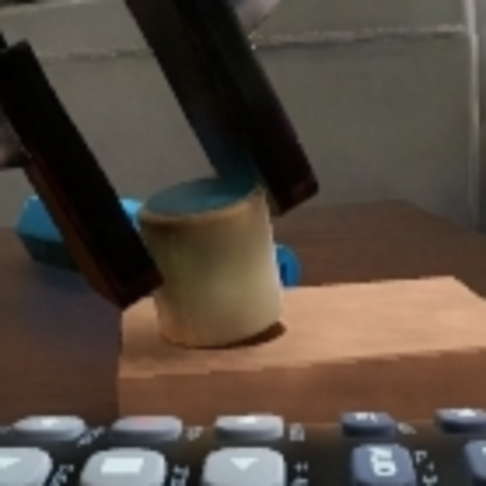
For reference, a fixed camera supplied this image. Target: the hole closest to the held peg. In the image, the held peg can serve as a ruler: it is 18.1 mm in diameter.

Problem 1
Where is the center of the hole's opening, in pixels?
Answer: (222, 331)

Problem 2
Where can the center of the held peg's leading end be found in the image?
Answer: (222, 319)

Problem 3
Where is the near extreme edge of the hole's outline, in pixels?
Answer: (222, 349)

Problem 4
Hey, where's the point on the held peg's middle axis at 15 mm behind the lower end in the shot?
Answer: (203, 222)

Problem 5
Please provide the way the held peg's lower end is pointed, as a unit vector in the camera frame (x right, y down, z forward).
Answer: [0.25, 0.92, 0.29]

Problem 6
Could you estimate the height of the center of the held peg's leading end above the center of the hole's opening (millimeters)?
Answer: 2.7 mm

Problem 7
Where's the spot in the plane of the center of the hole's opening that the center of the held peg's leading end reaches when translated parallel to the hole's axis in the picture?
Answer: (223, 337)

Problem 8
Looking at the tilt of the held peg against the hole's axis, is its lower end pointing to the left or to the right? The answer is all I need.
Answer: Right

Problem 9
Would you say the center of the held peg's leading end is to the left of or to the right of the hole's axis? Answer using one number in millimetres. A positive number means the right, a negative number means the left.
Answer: 0.2

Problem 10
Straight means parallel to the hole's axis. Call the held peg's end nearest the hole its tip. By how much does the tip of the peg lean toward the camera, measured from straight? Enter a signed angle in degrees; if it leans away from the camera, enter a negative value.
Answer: -9°

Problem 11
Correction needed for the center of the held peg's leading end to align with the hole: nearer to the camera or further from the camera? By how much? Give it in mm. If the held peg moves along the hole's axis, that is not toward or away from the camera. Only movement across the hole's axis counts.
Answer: Further, 3.3 mm

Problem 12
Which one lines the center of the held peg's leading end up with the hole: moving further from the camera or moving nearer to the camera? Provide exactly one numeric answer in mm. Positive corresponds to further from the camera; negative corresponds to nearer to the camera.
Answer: 3.3
